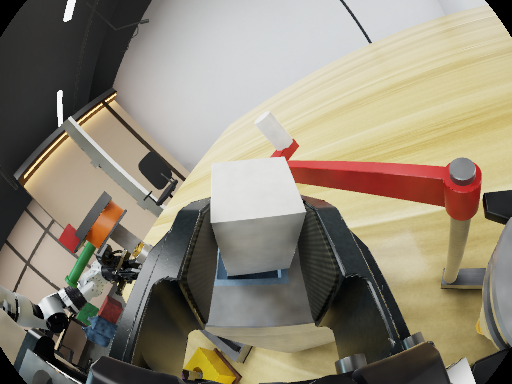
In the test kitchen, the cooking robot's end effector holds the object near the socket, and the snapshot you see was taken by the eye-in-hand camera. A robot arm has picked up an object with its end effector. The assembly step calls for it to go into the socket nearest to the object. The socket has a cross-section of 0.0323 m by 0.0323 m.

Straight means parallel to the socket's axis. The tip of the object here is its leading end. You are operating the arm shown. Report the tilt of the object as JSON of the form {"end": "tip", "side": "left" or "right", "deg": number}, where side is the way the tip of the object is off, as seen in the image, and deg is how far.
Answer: {"end": "tip", "side": "left", "deg": 2.8}

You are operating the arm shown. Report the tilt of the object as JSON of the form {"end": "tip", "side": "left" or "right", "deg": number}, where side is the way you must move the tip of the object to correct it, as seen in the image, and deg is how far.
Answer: {"end": "tip", "side": "right", "deg": 2.8}

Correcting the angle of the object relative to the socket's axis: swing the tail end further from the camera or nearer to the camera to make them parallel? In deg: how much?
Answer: further, 2.5°

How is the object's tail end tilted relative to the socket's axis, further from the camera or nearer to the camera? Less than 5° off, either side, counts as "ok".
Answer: ok

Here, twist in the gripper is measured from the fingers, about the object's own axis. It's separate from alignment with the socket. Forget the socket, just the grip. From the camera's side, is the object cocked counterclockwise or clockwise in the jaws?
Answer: counterclockwise

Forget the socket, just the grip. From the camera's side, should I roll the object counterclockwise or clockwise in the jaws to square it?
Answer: clockwise

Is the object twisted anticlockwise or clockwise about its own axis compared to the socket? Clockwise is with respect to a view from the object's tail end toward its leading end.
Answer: anticlockwise

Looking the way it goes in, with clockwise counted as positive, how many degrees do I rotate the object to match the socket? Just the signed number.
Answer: +6.7

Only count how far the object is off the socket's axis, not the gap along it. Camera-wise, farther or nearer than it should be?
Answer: Farther

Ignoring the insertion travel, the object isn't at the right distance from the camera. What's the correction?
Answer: Bring it closer to the camera.

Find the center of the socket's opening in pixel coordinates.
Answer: (248, 251)

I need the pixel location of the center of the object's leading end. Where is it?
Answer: (254, 246)

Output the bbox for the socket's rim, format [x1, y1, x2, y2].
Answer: [216, 226, 281, 279]

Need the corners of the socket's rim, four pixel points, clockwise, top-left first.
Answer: (221, 228), (276, 226), (281, 277), (216, 279)

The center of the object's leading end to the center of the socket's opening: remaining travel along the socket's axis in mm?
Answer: 2.5 mm

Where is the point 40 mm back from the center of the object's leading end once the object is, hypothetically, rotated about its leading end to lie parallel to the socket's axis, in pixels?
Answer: (247, 191)

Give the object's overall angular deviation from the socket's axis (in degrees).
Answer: 3.8°
